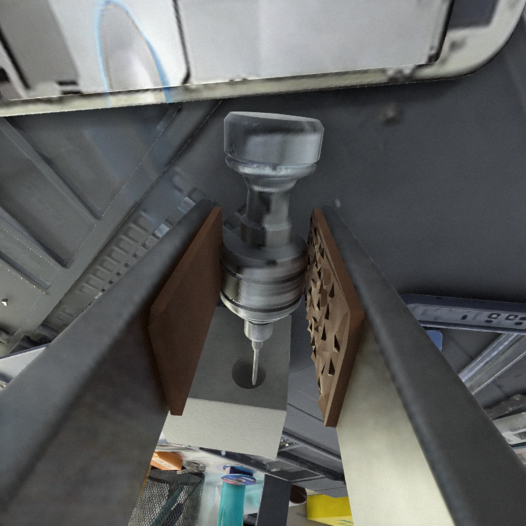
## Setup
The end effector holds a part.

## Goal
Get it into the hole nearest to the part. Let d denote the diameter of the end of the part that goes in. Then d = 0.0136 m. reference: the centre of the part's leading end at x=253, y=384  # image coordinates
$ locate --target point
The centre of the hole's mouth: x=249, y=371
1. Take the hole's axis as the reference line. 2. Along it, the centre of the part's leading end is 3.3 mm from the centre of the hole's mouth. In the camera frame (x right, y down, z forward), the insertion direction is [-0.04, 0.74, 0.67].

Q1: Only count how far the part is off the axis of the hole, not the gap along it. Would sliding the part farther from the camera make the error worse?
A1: No
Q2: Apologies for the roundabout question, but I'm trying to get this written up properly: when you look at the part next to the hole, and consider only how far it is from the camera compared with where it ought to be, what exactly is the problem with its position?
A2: It's too close to the camera
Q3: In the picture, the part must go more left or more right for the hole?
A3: More left
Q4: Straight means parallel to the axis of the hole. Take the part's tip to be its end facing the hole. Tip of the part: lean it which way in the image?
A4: Right
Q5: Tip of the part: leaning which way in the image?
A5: Left
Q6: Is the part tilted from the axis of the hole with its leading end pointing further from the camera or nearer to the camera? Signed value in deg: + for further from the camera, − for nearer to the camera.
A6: -12
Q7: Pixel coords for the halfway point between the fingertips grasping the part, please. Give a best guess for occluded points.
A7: x=264, y=246
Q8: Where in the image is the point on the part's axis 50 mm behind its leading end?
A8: x=262, y=274
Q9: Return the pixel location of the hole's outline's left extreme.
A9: x=231, y=371
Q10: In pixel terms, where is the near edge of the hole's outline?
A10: x=248, y=389
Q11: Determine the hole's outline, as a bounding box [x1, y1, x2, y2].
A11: [231, 356, 266, 389]
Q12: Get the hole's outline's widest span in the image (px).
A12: 35 px
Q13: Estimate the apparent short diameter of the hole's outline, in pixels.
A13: 33 px
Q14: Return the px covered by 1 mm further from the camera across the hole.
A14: 2.3
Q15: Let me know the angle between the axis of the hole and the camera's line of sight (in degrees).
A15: 27°
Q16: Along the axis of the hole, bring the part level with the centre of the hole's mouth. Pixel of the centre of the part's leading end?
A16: x=253, y=388
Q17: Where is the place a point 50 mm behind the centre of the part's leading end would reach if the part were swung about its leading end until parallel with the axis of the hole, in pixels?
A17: x=257, y=297
